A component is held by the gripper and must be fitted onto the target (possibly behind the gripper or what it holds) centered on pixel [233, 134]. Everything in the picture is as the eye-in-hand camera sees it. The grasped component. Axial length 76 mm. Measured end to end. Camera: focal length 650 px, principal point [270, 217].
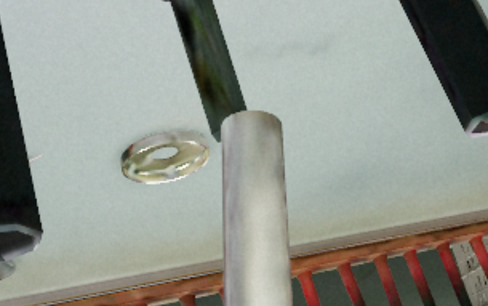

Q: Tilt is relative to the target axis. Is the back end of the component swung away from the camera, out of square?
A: No
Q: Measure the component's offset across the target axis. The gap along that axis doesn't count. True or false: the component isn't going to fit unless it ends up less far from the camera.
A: False
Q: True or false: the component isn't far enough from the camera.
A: True
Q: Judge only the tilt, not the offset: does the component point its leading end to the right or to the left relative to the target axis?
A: right
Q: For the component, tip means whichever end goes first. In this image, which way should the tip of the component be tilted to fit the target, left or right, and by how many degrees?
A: Left, 12 degrees
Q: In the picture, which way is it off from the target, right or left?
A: right
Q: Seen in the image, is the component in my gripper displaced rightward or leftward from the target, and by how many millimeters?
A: Rightward, 4.1 mm
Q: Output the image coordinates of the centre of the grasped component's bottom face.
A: [251, 127]
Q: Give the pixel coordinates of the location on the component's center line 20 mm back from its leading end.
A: [255, 217]
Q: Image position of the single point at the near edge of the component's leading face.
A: [248, 110]
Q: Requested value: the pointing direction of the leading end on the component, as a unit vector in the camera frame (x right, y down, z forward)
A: [-0.04, -0.91, 0.41]
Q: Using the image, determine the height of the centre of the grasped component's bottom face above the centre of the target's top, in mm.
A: 2.4
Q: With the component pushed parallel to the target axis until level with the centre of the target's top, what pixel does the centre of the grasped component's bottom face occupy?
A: [248, 117]
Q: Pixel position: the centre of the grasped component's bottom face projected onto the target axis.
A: [235, 144]
